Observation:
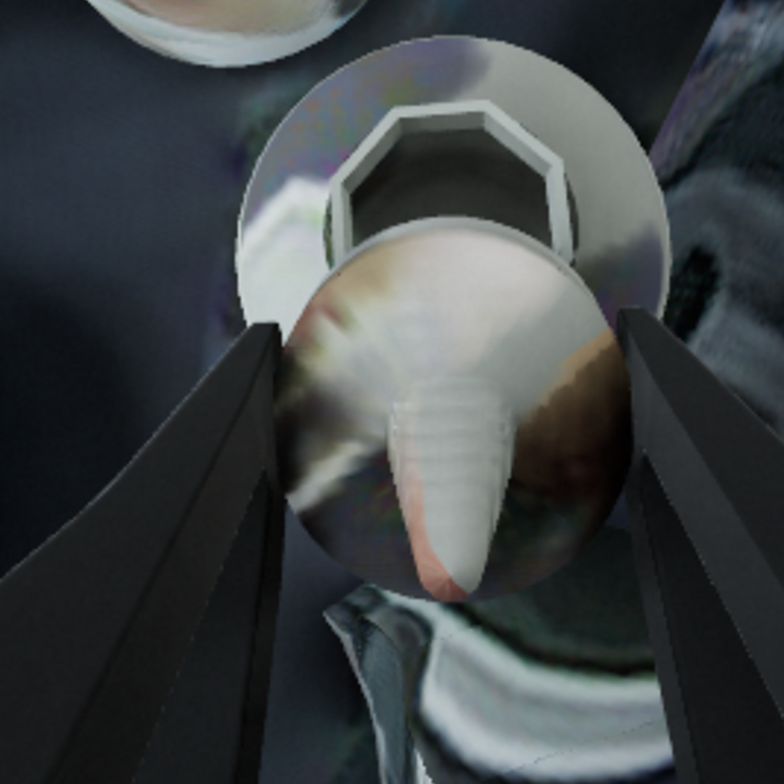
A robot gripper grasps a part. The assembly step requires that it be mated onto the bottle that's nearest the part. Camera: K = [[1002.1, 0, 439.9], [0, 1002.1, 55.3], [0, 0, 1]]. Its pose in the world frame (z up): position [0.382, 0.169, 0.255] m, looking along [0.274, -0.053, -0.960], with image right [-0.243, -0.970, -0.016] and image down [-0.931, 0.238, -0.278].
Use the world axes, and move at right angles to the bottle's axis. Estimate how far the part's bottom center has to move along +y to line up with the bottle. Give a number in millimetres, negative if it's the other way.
-4.4

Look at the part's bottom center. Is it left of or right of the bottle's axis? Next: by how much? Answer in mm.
0.1 mm right

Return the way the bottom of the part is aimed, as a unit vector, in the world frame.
[0.29, -0.07, -0.95]

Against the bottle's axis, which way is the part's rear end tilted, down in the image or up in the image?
down

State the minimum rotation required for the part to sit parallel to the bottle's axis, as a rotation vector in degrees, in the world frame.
[4, 17, 0]

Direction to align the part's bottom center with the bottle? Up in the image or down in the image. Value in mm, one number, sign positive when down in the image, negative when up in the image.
-18.6

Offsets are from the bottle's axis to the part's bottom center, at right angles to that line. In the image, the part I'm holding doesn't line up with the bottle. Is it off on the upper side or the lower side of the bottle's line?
lower

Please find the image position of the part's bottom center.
(451, 377)

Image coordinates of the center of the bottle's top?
(450, 218)

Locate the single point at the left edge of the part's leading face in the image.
(288, 377)

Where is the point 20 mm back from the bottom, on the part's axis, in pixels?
(451, 451)

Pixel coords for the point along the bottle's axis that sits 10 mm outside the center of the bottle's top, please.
(450, 207)

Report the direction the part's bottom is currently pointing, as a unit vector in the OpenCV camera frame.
[0.01, -0.02, 1.00]

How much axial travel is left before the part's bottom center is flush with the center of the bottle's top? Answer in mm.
Hard to tell when looking along the axis: about 0 to 12 mm. A look from the side would help.

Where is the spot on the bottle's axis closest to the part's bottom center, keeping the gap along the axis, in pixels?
(450, 212)

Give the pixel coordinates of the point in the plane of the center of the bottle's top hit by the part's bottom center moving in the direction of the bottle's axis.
(452, 376)

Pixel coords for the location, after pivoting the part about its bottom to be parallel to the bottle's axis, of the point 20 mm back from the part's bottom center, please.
(450, 384)
